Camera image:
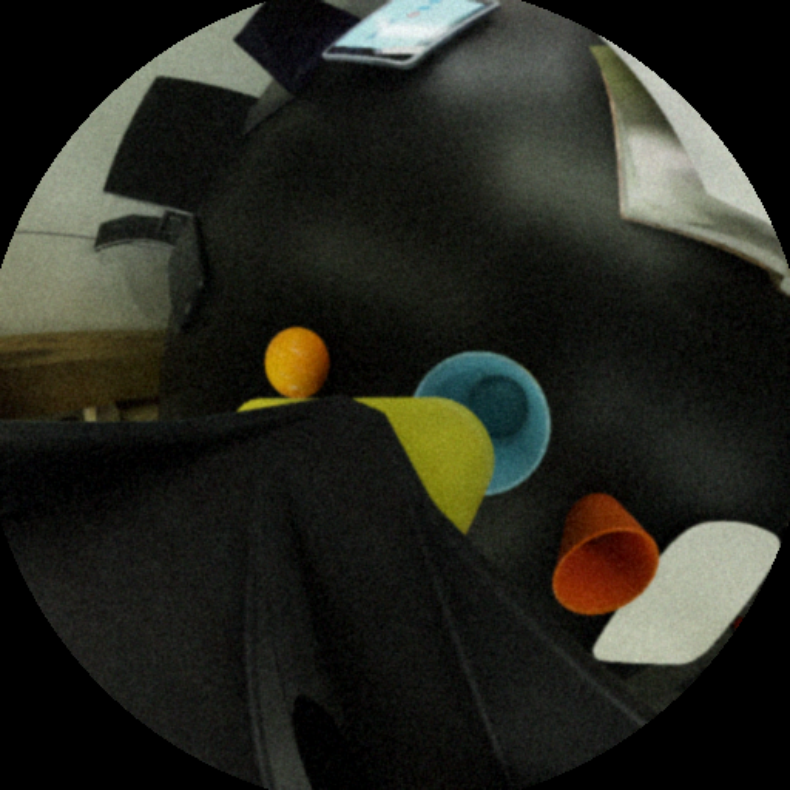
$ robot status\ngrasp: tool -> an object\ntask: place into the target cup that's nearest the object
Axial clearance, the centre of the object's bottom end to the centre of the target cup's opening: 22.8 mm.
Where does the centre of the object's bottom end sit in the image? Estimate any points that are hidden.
x=439, y=454
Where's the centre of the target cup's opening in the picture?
x=476, y=426
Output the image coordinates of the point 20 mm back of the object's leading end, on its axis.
x=416, y=469
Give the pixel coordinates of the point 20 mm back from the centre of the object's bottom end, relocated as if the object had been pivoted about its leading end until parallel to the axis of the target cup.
x=423, y=467
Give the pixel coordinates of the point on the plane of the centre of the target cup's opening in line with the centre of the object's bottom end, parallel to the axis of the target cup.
x=453, y=442
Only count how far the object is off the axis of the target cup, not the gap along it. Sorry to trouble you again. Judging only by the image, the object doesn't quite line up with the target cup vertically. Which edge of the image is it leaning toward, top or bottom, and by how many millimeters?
Bottom, 10 mm
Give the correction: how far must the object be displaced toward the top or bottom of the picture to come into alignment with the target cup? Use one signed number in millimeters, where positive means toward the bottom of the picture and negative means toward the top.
-10 mm
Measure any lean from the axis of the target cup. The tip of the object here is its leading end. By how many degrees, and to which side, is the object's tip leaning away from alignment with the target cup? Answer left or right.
9 degrees, right
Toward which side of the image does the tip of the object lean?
Right
